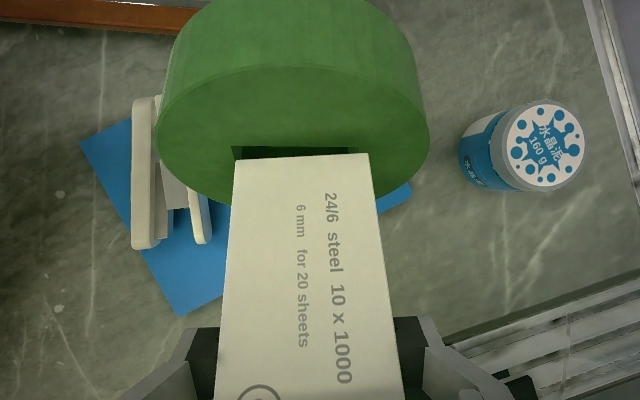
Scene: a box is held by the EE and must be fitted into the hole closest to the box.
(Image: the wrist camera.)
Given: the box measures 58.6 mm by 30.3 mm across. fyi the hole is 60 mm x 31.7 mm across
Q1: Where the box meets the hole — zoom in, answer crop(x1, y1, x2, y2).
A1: crop(130, 40, 490, 400)
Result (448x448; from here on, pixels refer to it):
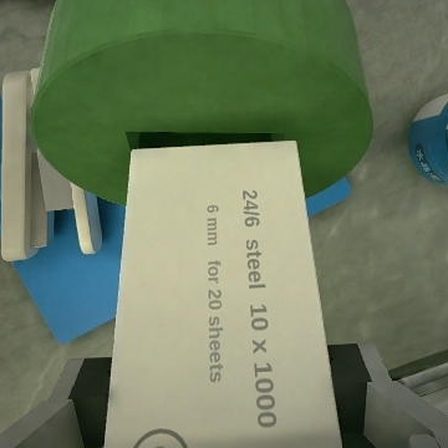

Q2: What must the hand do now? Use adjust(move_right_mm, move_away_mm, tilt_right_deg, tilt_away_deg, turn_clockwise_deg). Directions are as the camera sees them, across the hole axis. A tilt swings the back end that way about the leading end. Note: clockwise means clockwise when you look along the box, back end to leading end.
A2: adjust(-4.1, 6.9, -1, 6, 5)

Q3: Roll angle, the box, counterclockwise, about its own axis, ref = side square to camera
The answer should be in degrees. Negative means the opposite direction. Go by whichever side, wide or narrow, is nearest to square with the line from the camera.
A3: 3

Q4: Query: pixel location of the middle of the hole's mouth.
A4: (206, 154)

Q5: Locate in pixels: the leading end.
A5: (216, 168)

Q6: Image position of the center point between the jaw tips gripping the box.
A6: (222, 364)

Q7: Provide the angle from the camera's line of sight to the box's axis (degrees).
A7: 55 degrees

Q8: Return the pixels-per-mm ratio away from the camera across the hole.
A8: 1.3

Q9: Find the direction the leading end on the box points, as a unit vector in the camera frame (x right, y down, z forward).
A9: [-0.05, -0.85, 0.52]

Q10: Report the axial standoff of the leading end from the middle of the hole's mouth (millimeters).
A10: 10.6 mm

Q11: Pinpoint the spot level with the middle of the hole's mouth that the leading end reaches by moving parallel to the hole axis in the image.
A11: (216, 145)

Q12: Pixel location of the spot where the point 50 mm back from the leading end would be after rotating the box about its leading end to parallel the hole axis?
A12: (218, 299)
